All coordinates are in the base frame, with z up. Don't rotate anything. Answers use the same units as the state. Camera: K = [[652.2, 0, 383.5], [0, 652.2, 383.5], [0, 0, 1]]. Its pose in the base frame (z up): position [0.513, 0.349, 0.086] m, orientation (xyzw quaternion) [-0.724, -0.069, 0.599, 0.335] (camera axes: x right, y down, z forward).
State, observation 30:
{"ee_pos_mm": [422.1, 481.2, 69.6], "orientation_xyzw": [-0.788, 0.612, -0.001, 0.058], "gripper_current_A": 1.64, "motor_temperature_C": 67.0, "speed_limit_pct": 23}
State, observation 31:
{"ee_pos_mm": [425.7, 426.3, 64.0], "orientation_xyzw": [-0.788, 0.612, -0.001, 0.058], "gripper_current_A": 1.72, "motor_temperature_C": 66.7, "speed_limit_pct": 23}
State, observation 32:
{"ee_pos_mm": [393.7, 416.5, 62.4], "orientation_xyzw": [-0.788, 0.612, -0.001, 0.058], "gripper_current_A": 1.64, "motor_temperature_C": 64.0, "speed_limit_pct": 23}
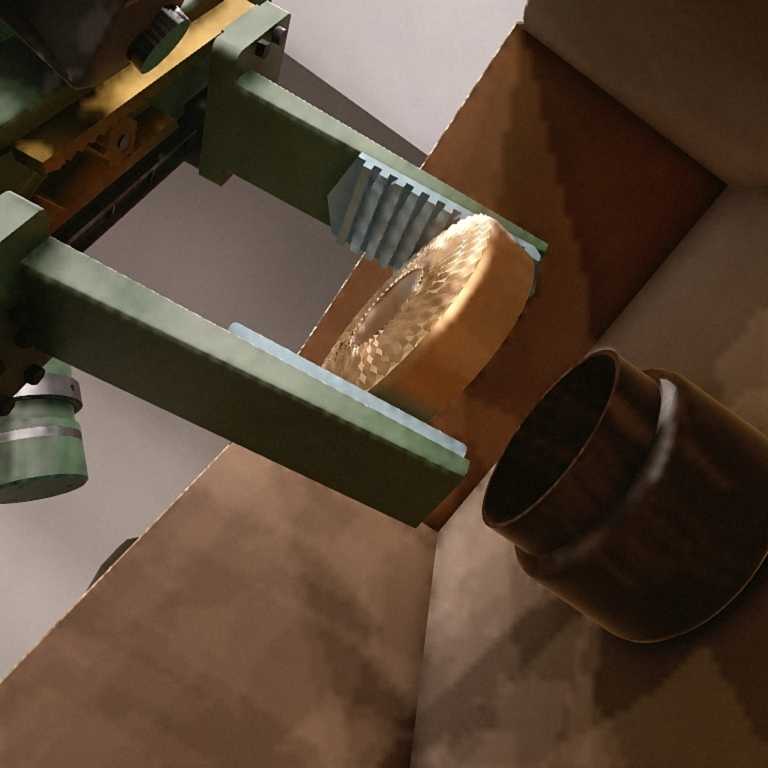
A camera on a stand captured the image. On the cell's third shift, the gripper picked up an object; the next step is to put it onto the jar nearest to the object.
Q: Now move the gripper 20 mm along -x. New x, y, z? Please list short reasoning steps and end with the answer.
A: Now at [393.7, 416.5, 62.4]
Move by [-20.0, 0.0, 0.0]
x: 393.7 - 20.0 = 373.7
y: 416.5 + 0.0 = 416.5
z: 62.4 + 0.0 = 62.4
=> [373.7, 416.5, 62.4]
